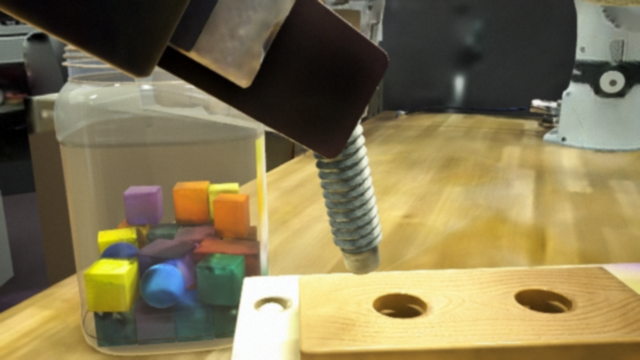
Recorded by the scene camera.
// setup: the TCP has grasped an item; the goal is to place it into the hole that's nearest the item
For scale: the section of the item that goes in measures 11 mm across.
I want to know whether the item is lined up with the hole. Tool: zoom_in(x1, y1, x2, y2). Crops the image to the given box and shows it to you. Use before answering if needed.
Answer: zoom_in(260, 90, 530, 360)
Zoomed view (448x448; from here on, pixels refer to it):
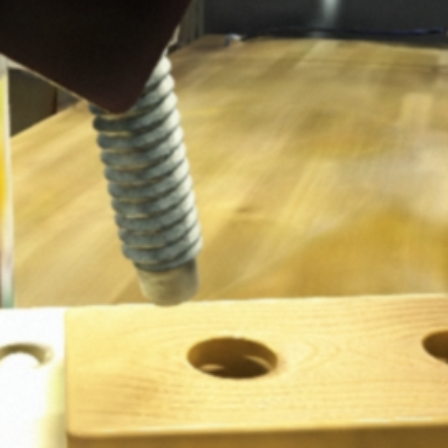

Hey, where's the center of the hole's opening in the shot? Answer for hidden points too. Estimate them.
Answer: [232, 356]

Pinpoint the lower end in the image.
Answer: [172, 291]

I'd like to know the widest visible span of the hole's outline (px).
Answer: 91 px

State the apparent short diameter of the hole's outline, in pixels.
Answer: 42 px

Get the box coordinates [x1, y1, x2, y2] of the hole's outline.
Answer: [186, 335, 277, 378]

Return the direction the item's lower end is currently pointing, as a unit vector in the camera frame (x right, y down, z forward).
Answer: [0.20, 0.88, 0.43]

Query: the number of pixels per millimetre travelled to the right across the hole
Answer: 6.7

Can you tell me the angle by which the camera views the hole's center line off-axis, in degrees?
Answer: 62.9°

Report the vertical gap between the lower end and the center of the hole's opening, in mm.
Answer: 12.5 mm

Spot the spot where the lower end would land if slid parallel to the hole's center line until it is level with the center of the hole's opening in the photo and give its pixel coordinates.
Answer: [171, 370]

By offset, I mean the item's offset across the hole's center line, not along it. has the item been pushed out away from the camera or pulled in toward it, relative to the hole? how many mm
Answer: pulled in toward the camera, 5.2 mm

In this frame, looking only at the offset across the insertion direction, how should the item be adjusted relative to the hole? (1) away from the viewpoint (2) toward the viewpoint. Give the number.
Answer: 1

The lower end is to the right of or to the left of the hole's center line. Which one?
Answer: Left

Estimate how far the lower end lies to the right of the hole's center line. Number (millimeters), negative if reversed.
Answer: -8.9

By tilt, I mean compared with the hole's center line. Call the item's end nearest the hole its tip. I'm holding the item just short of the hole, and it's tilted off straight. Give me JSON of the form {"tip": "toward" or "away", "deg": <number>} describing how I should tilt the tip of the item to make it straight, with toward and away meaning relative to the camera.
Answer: {"tip": "toward", "deg": 12.2}

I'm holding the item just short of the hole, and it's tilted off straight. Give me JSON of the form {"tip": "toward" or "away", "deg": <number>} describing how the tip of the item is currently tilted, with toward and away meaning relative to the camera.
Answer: {"tip": "away", "deg": 12.2}

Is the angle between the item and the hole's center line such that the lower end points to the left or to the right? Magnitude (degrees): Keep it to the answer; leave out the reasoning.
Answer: Right, 9.9°

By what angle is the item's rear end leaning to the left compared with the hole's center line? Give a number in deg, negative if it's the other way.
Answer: 9.9
